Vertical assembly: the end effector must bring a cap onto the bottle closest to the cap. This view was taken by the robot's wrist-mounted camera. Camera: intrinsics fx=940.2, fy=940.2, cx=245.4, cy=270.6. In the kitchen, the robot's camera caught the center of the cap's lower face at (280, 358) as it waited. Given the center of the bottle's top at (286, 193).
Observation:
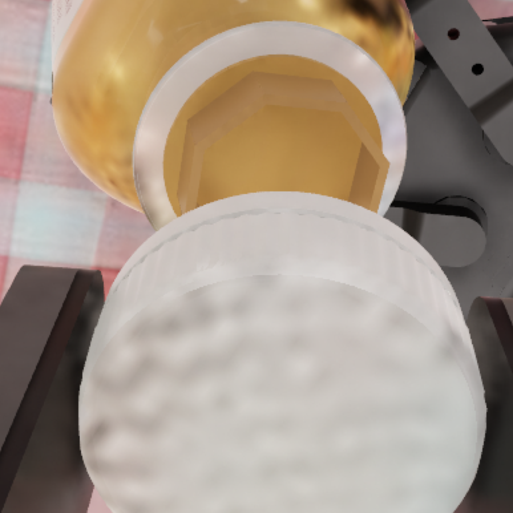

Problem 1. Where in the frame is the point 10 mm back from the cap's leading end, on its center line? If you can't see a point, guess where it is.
(279, 421)
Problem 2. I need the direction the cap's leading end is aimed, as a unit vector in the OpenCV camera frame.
[0.04, -0.48, 0.88]
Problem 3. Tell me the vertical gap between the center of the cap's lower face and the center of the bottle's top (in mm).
44.7 mm
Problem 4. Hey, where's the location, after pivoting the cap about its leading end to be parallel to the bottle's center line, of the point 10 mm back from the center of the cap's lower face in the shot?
(301, 423)
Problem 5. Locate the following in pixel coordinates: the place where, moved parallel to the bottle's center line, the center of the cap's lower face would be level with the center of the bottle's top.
(219, 171)
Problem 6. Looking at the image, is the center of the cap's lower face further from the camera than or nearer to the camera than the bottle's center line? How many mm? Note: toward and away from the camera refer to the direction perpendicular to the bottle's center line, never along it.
Nearer, 6.9 mm
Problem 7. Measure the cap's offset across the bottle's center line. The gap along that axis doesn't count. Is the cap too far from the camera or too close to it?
Too close to the camera, by 6.9 mm.
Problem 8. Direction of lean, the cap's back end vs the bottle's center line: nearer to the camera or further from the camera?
Nearer
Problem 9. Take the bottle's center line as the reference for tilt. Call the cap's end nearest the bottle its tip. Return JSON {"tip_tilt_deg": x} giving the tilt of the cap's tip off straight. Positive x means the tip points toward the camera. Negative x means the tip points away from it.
{"tip_tilt_deg": -5.5}
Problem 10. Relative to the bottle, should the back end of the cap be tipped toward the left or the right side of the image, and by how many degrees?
Toward the right side, 9.9 degrees
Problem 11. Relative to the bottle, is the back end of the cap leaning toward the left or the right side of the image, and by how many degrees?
Toward the left side, 9.9 degrees
